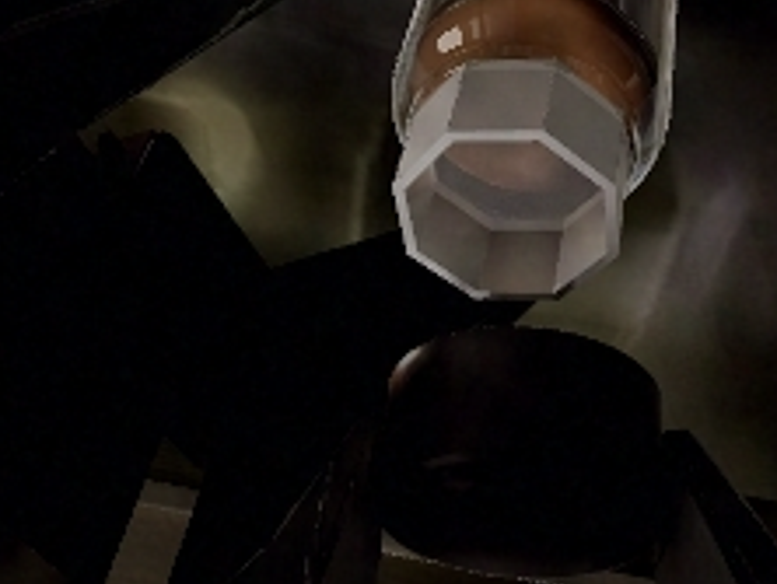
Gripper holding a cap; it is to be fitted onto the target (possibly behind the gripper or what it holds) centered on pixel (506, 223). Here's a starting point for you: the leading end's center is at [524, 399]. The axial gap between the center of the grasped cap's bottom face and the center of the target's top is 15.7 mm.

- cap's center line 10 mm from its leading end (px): [519, 465]
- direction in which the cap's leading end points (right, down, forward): [0.10, -0.86, 0.51]
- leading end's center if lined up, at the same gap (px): [490, 307]
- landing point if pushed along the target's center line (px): [537, 316]
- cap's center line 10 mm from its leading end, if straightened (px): [514, 458]

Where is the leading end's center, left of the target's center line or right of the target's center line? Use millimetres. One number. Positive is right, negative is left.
6.5

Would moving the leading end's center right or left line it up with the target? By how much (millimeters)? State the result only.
6.5 mm left

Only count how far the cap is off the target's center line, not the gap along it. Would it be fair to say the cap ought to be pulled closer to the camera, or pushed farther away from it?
pulled

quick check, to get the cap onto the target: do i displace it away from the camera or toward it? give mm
toward the camera, 16.6 mm

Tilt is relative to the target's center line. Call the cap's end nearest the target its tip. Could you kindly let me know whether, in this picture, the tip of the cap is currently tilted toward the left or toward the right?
The tip is tilted toward the left.

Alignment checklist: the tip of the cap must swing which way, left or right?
right

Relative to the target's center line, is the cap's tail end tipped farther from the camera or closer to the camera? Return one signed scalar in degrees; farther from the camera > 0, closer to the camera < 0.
9

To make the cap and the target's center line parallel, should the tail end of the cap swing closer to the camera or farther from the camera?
closer
